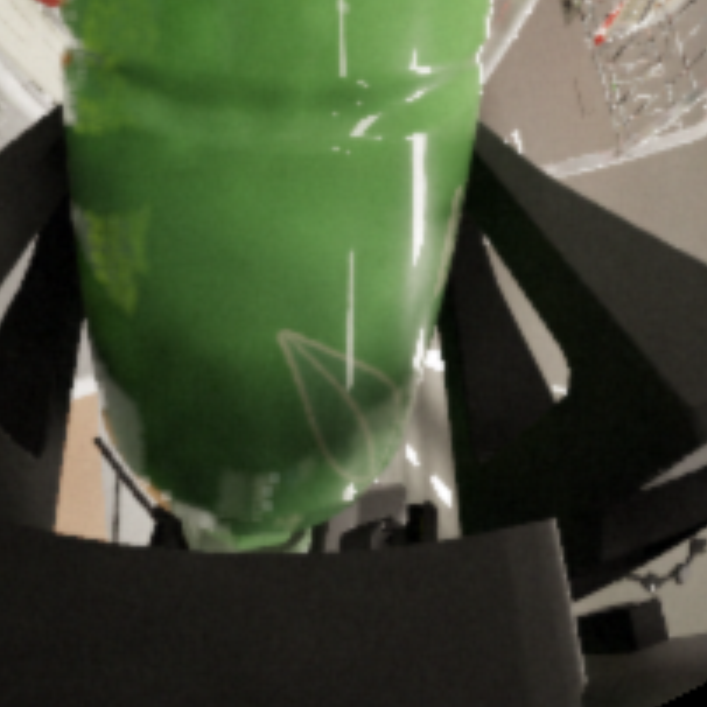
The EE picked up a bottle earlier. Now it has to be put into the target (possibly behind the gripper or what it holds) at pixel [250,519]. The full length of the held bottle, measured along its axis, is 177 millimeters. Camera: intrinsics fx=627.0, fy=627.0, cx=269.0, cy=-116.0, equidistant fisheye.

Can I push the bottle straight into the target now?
No. Swing the bottle's rear end 4 deg left and 10 deg away from the camera, pivoting on its leading end. Then guide it straight in.

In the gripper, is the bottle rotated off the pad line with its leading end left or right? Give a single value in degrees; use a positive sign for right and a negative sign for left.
-1
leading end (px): (249, 506)
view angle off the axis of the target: 37 deg
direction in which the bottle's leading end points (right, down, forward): [-0.04, 1.00, 0.07]
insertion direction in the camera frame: [0.05, 0.99, -0.09]
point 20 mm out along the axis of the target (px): (244, 471)
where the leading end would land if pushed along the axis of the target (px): (251, 519)
